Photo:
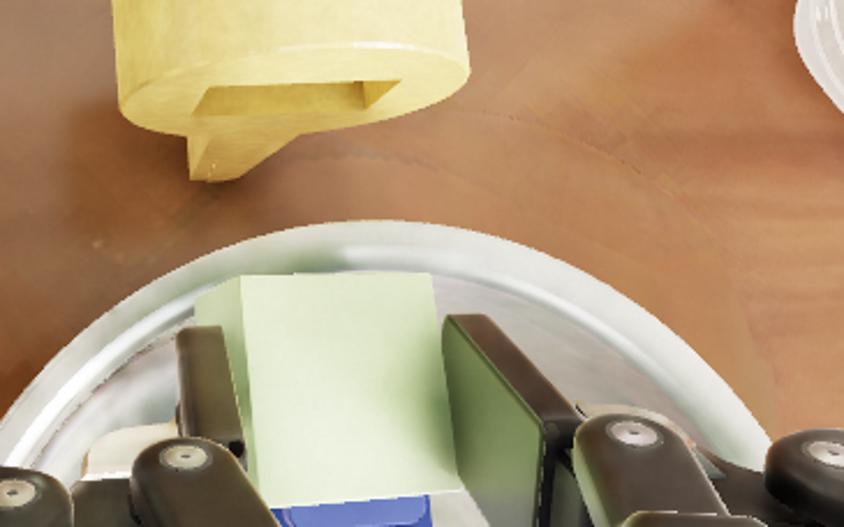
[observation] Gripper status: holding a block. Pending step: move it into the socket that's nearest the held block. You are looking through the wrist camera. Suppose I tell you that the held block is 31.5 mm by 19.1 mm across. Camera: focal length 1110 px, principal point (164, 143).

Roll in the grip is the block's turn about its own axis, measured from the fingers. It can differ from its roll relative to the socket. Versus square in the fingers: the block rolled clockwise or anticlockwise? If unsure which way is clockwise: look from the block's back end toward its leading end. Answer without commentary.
clockwise
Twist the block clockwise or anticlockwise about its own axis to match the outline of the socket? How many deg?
anticlockwise, 11 degrees
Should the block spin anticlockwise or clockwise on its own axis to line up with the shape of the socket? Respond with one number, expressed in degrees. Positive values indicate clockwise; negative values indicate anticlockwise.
-11
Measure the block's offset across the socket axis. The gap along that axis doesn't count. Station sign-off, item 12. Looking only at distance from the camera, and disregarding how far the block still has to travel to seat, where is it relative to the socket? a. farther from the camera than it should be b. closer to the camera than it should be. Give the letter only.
b
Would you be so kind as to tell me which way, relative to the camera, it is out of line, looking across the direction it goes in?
Toward the camera
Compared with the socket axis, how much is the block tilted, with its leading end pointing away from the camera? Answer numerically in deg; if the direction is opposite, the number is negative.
4
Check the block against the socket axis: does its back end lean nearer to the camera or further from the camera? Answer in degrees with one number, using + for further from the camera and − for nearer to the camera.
-4
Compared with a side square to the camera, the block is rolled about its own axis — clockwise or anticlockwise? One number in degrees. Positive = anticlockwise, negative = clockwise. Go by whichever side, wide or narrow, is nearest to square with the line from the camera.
-27
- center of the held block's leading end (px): (309, 285)
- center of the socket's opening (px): (292, 99)
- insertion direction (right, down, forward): [-0.07, -0.97, 0.21]
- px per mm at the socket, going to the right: 5.9
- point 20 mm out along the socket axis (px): (304, 214)
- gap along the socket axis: 32.8 mm
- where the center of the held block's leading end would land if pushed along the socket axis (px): (289, 80)
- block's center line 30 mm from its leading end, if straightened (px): (330, 487)
